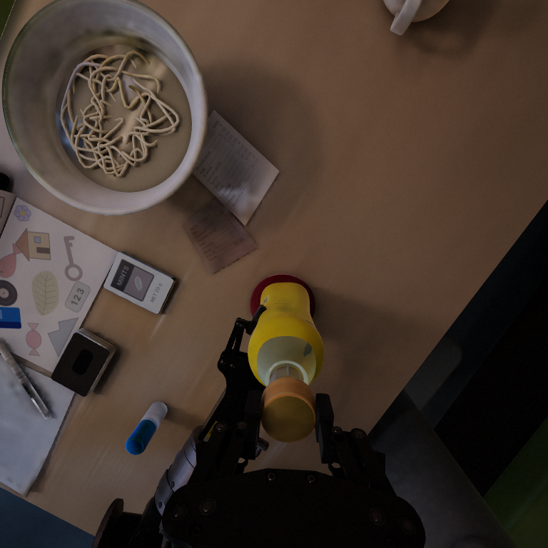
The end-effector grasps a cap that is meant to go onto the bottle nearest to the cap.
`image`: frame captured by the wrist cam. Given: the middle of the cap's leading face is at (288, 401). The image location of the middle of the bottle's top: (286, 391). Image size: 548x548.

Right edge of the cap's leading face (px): (314, 400)
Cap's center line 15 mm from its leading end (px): (288, 417)
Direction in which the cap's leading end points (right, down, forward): [0.03, -0.19, 0.98]
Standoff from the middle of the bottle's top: 3.14 cm
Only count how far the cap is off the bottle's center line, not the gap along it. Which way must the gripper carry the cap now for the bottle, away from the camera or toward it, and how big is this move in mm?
Away from the camera, 12.7 mm.
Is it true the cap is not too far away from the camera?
Yes
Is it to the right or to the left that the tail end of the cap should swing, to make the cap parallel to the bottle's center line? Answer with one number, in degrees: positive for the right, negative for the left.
0.2
